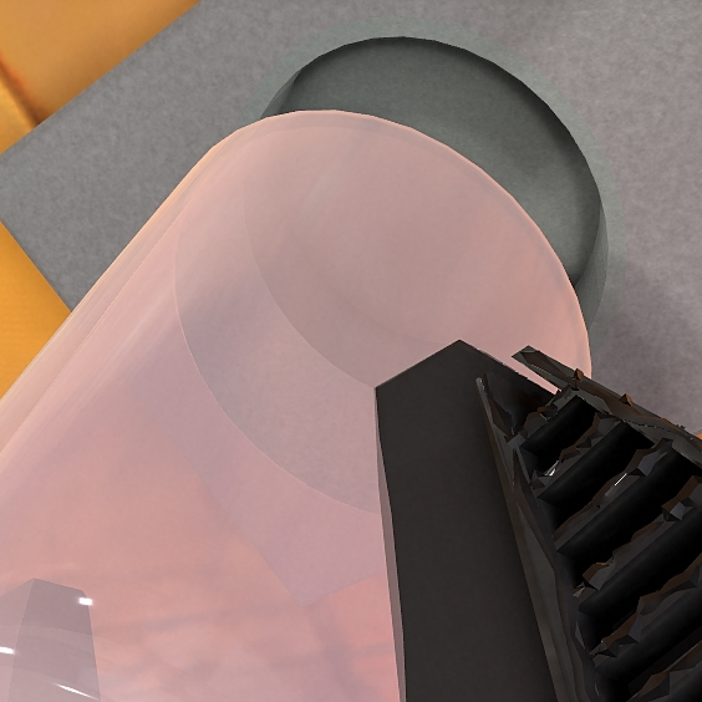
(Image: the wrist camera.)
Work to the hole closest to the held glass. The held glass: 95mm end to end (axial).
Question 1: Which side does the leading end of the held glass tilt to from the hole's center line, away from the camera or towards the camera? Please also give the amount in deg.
4° towards

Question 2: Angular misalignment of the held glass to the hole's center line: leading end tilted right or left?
right

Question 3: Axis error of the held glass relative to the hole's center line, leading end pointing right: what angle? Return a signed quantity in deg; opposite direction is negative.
3

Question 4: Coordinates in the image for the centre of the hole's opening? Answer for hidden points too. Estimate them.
(420, 234)

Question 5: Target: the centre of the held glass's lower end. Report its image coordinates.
(368, 334)

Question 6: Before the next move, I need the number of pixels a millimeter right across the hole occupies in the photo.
5.8

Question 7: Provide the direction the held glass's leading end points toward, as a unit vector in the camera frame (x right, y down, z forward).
[0.29, -0.47, 0.83]

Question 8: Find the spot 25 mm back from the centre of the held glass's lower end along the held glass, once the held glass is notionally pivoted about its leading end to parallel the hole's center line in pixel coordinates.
(338, 422)

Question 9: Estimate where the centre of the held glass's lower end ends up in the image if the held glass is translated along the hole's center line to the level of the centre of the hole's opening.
(403, 230)

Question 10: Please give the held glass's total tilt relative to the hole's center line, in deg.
5
